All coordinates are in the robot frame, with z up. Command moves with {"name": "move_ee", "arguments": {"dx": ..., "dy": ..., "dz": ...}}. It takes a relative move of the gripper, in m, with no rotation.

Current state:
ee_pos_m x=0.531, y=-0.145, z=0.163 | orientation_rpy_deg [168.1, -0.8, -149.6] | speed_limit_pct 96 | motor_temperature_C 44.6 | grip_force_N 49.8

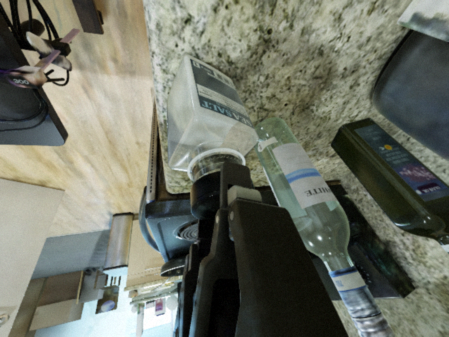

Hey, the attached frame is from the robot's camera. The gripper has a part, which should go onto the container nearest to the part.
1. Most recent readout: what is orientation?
[168.1, -0.8, -149.6]
